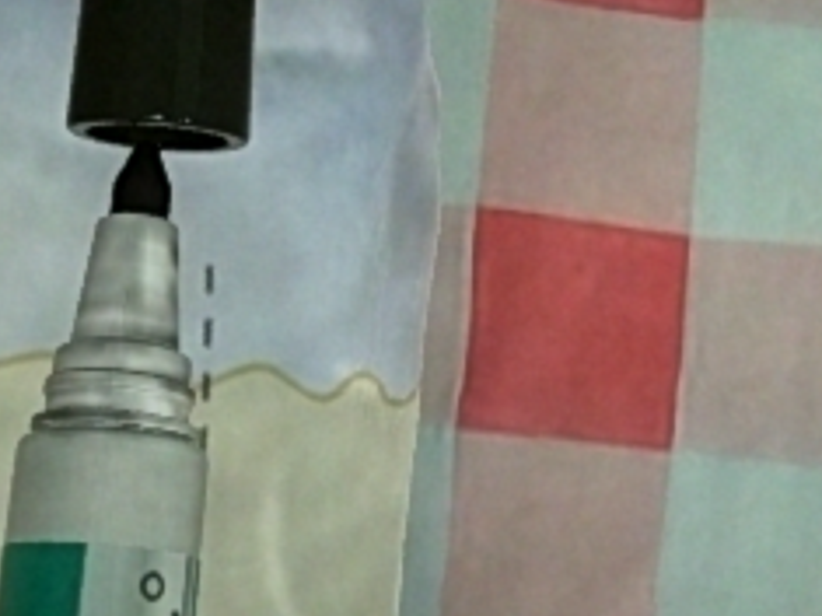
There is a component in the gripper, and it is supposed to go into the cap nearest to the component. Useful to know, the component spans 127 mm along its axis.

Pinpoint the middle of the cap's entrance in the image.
(158,137)
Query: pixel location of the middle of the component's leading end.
(147,143)
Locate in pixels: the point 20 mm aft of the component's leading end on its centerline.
(123,367)
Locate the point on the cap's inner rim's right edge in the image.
(229,143)
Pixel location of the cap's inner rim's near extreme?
(159,126)
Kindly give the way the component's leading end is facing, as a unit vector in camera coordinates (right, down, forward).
[0.05, -0.95, 0.32]
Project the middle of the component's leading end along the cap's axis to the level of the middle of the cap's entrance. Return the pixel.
(148,130)
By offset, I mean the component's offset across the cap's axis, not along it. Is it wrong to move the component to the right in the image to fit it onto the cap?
No
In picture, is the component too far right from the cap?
No
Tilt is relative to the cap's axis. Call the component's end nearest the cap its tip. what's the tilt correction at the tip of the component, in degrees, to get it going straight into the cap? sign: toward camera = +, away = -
+11°
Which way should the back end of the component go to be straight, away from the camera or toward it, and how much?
Away from the camera, 11 degrees.
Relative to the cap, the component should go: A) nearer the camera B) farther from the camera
B
